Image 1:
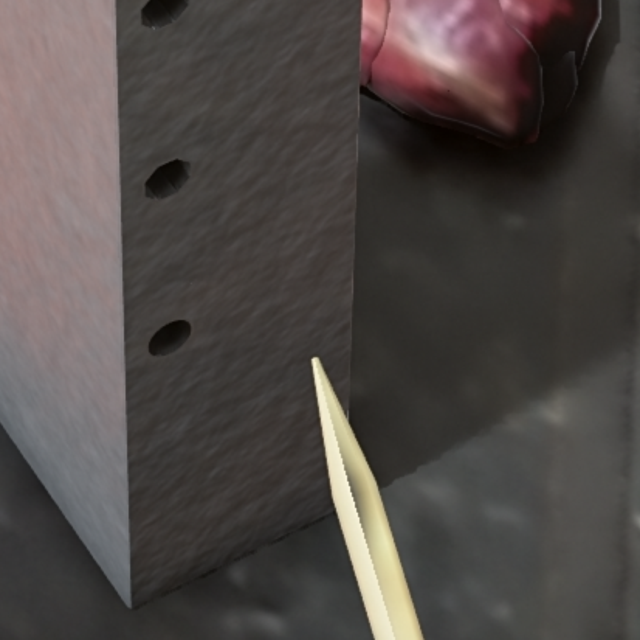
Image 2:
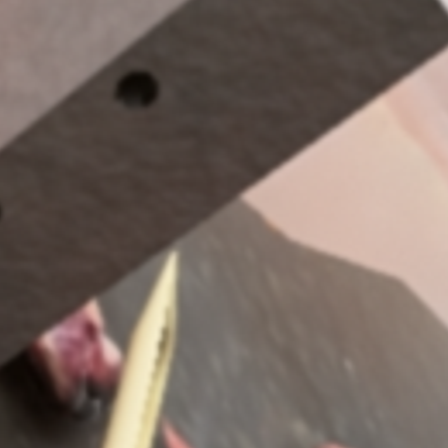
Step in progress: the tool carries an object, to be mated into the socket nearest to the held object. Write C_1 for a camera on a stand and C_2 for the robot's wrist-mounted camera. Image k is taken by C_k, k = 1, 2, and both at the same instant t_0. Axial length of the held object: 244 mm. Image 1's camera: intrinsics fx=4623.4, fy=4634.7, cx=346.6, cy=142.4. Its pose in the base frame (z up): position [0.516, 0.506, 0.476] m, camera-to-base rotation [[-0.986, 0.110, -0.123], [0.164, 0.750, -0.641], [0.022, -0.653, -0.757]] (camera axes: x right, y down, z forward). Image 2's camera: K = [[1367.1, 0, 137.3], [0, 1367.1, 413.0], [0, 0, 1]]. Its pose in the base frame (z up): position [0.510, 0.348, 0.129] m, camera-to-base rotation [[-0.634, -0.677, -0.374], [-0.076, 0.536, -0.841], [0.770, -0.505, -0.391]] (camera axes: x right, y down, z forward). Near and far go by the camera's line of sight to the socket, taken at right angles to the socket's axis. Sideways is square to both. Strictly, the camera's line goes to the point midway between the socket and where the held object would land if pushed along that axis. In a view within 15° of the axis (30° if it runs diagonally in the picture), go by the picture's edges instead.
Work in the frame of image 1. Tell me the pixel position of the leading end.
(315, 359)
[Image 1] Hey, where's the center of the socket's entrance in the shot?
(167, 179)
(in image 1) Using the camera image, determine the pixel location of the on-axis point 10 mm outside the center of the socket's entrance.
(212, 239)
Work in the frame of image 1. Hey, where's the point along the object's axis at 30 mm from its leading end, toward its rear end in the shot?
(389, 607)
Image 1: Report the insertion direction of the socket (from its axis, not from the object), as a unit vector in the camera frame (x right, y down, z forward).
[-0.52, -0.66, 0.55]
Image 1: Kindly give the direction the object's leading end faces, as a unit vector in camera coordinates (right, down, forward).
[-0.27, -0.86, 0.44]
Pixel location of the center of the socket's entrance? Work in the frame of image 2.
(137, 90)
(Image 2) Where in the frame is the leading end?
(174, 253)
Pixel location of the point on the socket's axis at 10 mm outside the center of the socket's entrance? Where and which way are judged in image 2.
(150, 137)
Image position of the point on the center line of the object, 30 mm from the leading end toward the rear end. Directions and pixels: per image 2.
(130, 433)
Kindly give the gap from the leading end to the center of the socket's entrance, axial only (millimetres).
28.9 mm
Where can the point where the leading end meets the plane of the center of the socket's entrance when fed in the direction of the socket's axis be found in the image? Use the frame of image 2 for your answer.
(135, 108)
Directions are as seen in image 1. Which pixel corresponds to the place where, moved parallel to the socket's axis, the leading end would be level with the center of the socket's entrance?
(183, 184)
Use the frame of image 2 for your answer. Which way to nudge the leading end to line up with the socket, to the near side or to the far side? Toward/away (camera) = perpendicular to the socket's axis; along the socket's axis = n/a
Near side
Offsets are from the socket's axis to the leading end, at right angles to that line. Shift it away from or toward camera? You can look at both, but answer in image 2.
Toward
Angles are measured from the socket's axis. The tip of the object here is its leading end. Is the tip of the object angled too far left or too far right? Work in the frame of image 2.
Too far right
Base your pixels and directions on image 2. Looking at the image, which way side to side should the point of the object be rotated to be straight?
Left
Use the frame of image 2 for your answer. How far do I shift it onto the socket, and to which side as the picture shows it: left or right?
0.9 mm to the right
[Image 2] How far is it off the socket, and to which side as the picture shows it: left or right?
0.9 mm to the left
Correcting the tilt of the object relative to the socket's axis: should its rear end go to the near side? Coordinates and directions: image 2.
No
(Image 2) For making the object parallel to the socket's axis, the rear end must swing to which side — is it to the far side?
Yes
